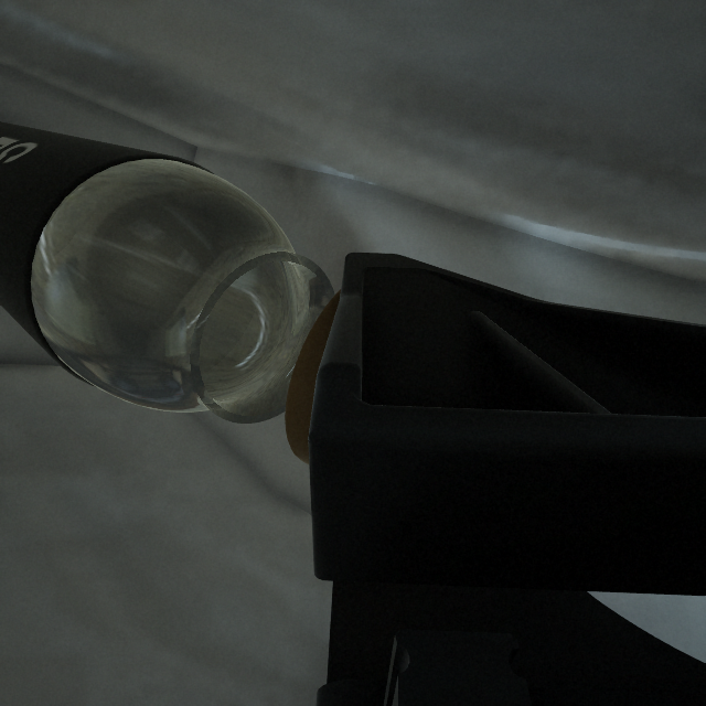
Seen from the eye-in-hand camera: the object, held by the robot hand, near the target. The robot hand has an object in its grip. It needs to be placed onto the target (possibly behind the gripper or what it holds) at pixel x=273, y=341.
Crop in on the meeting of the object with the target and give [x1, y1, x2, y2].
[140, 180, 490, 530]
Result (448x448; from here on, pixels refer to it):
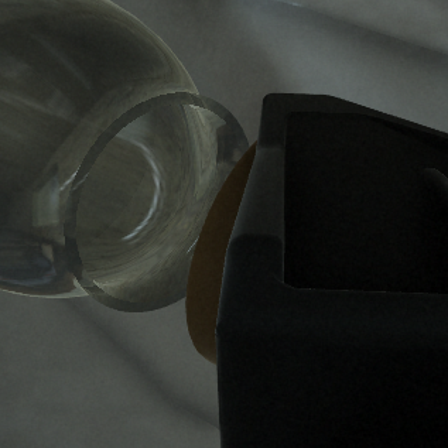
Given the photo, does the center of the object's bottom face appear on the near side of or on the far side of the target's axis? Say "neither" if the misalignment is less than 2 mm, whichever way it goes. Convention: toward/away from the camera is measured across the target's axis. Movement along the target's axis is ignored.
Far side
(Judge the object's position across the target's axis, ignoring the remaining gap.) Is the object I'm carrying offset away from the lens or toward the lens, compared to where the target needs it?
It's offset away from the lens.
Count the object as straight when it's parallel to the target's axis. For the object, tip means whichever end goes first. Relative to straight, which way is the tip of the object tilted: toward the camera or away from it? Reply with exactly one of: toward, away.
toward
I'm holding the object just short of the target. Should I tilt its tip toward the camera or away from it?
Away from the camera.
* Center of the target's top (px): (170, 207)
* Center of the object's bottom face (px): (269, 239)
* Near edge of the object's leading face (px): (208, 203)
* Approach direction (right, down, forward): [-0.71, -0.34, 0.62]
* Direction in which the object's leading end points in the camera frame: [-0.82, -0.36, 0.44]
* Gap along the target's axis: 8.7 mm
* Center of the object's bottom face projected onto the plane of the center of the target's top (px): (238, 223)
